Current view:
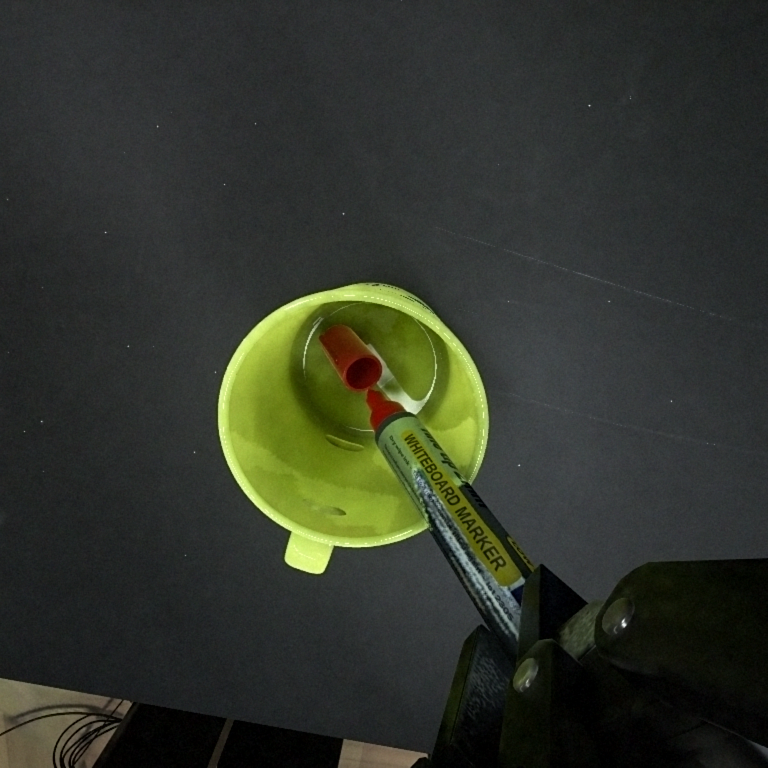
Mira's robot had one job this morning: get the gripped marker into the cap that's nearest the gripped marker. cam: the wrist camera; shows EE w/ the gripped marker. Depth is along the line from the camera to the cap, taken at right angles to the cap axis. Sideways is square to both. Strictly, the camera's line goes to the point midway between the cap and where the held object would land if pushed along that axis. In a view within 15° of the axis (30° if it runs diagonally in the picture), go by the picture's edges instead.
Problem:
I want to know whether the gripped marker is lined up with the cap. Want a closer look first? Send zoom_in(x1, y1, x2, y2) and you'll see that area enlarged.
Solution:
zoom_in(310, 320, 430, 440)
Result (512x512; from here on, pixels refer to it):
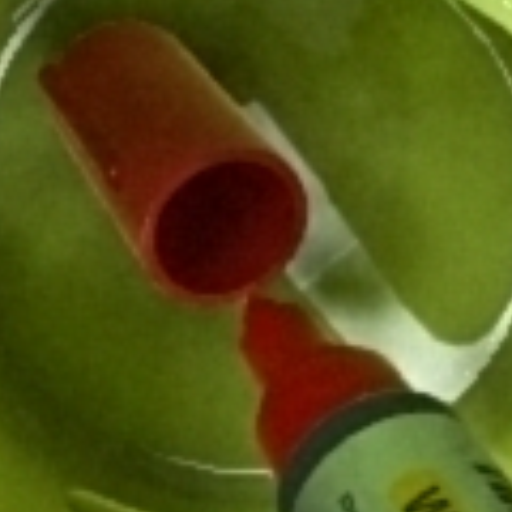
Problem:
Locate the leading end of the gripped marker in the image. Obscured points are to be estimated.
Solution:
(251, 300)
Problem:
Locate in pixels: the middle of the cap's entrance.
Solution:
(226, 229)
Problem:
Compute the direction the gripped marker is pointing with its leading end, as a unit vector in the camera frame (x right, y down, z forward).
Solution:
[-0.40, -0.53, 0.75]
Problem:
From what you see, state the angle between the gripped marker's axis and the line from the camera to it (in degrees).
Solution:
41
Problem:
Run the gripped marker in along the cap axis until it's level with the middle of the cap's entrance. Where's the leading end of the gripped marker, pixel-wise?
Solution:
(211, 245)
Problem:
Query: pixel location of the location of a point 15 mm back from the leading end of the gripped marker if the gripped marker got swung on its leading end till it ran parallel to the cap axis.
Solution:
(314, 385)
